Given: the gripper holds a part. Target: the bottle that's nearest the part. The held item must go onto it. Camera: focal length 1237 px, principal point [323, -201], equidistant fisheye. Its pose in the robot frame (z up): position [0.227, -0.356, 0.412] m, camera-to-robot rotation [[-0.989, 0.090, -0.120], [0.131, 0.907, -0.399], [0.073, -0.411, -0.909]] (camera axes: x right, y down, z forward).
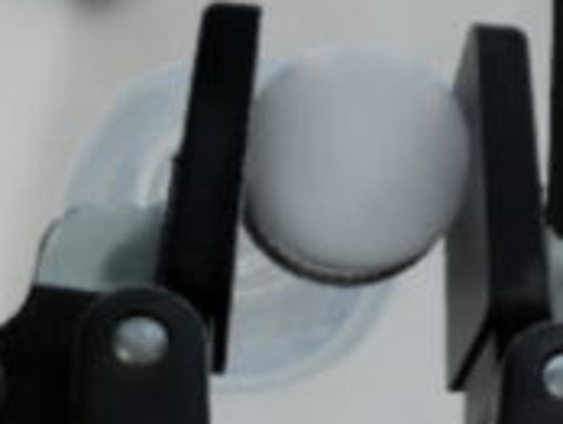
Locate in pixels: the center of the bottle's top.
[236, 195]
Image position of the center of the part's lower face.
[344, 174]
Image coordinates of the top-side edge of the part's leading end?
[344, 64]
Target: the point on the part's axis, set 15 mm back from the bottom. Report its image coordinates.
[357, 156]
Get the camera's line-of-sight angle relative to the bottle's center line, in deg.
6°
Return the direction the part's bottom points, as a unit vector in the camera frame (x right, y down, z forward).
[-0.07, 0.42, 0.90]
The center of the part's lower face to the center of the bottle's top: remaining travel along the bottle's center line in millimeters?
Hard to tell from nearly end-on: probably 19 to 38 mm. A look from the side would settle it.
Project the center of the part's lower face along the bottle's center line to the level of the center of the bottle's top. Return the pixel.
[328, 196]
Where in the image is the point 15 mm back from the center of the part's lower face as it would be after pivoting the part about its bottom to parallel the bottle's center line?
[357, 158]
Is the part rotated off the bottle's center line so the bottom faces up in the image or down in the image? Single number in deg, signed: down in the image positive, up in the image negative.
1
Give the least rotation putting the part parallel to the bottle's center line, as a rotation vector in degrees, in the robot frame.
[-1, 0, 0]
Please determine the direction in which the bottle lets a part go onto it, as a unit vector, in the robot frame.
[0.00, 0.00, -1.00]
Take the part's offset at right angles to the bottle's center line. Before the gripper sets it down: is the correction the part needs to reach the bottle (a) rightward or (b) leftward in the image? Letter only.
b
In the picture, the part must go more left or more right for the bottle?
More left
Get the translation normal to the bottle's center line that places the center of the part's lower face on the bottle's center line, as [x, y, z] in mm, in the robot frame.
[12.8, -1.7, 0.0]
